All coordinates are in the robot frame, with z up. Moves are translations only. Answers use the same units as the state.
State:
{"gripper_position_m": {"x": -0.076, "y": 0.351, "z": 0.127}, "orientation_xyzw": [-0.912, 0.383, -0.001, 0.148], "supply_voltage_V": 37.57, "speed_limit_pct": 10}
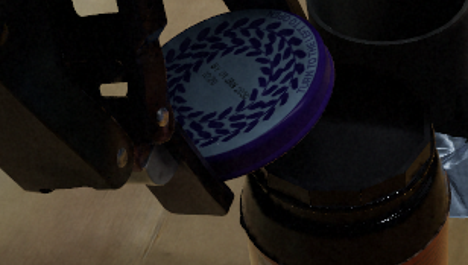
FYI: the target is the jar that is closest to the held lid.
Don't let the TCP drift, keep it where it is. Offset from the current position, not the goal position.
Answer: {"x": 0.000, "y": 0.000, "z": 0.000}
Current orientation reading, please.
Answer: [-0.912, 0.383, -0.001, 0.148]
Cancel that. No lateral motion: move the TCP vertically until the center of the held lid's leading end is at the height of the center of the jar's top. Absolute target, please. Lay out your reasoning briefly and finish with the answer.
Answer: Now at {"x": -0.076, "y": 0.351, "z": 0.127}
Move by {"x": 0.000, "y": 0.000, "z": -0.016}
x: -0.076 + 0.000 = -0.076
y: 0.351 + 0.000 = 0.351
z: 0.127 - 0.016 = 0.111
So: {"x": -0.076, "y": 0.351, "z": 0.111}
